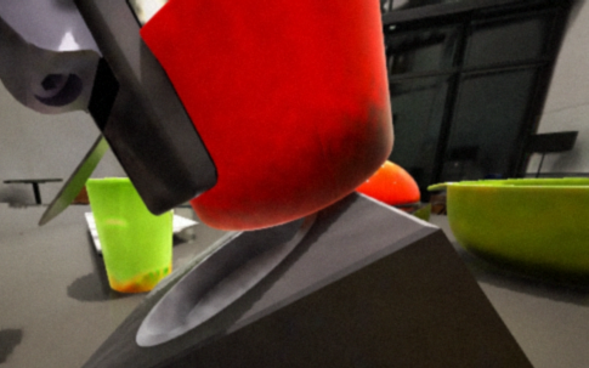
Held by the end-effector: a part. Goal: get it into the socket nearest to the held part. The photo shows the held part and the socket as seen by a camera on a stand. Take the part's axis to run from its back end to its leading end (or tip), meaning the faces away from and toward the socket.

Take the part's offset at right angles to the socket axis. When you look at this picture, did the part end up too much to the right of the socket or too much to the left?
right
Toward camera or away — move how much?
4.9 mm toward the camera.
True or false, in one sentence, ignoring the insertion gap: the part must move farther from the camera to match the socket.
False, it must not move farther from the camera.
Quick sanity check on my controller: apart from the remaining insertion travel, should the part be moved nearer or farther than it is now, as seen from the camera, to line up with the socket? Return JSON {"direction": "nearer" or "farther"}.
{"direction": "nearer"}
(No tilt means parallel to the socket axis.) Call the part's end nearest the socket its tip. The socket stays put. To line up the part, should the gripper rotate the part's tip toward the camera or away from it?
Rotate the tip 19° toward the camera.
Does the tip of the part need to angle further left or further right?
Further right
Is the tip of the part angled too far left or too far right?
Too far left
